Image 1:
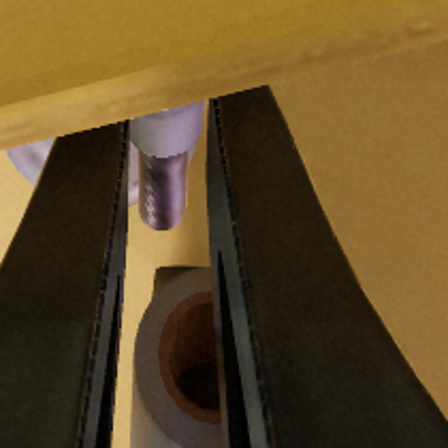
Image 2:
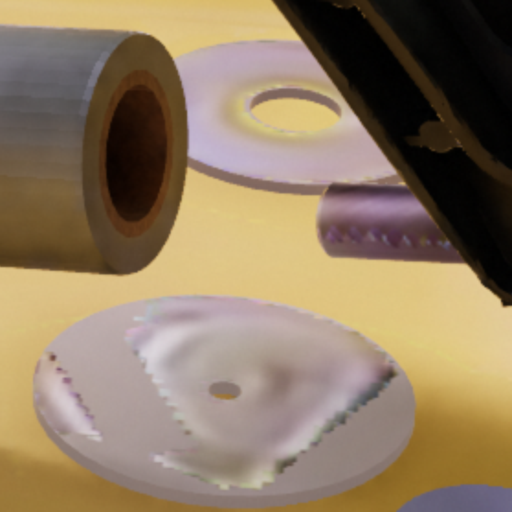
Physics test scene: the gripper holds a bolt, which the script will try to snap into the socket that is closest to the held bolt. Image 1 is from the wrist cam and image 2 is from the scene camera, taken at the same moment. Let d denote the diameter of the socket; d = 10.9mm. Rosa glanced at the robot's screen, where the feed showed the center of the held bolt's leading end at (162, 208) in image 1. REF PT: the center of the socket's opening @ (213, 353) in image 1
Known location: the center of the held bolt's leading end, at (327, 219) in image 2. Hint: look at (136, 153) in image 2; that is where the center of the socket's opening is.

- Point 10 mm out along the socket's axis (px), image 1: (218, 303)
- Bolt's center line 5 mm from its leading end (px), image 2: (384, 221)
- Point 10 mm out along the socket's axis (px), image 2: (251, 160)
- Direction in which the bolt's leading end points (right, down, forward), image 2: [-0.95, -0.03, 0.31]
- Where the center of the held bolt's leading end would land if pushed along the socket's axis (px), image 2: (189, 209)
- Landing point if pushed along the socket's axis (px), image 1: (159, 269)
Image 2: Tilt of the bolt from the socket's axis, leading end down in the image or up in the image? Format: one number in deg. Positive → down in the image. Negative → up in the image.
+1.0
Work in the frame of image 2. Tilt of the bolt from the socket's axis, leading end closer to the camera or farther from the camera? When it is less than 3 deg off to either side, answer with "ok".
ok
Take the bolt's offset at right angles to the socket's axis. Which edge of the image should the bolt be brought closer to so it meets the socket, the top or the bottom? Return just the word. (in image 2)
top
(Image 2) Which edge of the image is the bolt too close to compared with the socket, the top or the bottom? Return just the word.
bottom
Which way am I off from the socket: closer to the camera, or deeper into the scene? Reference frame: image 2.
Deeper into the scene.
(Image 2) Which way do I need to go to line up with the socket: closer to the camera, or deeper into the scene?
Closer to the camera.
